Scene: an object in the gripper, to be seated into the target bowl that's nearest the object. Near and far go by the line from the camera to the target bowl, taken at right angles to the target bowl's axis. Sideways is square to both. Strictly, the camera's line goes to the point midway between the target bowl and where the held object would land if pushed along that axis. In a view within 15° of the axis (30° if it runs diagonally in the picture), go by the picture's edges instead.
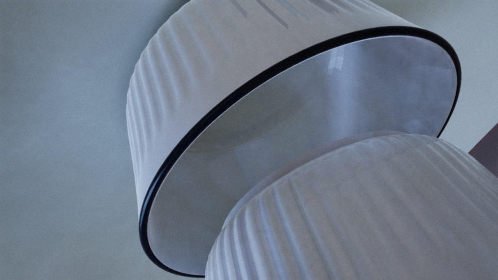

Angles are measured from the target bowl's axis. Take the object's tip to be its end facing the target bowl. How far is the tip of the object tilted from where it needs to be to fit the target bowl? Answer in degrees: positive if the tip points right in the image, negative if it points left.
+5.5°

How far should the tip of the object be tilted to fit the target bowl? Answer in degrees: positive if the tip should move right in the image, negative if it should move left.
-5.5°

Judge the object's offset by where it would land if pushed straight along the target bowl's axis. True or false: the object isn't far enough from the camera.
False

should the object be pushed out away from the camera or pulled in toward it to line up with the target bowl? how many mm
pulled in toward the camera, 10.4 mm

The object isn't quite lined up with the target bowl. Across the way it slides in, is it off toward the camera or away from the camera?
away
